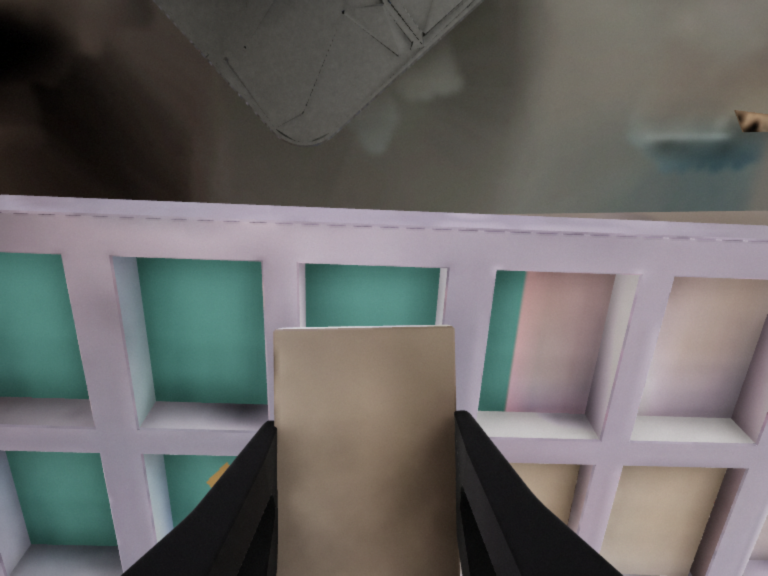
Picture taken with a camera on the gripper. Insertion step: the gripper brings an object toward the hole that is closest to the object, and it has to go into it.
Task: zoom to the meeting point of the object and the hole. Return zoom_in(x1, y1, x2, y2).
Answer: zoom_in(200, 100, 640, 540)
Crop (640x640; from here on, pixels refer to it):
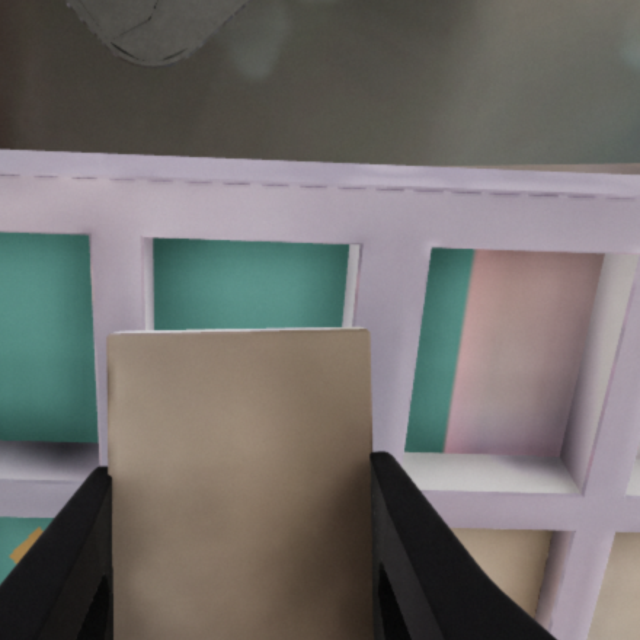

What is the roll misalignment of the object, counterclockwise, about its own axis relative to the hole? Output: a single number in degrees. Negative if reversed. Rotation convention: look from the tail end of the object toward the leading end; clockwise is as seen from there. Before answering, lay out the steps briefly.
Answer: Across its leading end, its midline runs from (120, 503) to (365, 497)
Matched to the hole, that would run from (120, 495) to (365, 505)
So it's rolled about 3° counterclockwise
=> 3

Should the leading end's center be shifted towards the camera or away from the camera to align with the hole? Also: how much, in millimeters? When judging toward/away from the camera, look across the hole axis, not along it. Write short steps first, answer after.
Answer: Leading end at (242, 500), hole at (247, 372)
Gap along the axis ≈ 40.9 mm
Pushed straight in, it lands at (246, 367)
Its miss has a component of 5.0 px towards the camera
Scale that way ≈ 4.37 px/mm
Offset = 5.0 / 4.37 = 1.1 mm
=> Away, 1.1 mm

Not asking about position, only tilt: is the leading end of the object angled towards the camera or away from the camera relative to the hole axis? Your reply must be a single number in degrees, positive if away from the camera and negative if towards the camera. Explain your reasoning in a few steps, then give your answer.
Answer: Leading end at (242, 500)
10 mm back along its center line: (241, 517)
If it were straight, that would be at (241, 546)
The difference has a component of 23.9 px towards the camera
At about 5.64 px/mm, that's 23.9 / 5.64 = 4.2 mm
Its tail end leans asin(4.2 / 10) = 25° that way, so its leading end points away from the camera
=> 25
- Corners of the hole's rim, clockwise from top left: (142, 235), (361, 243), (337, 490), (146, 484)
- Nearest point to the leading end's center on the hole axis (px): (244, 506)
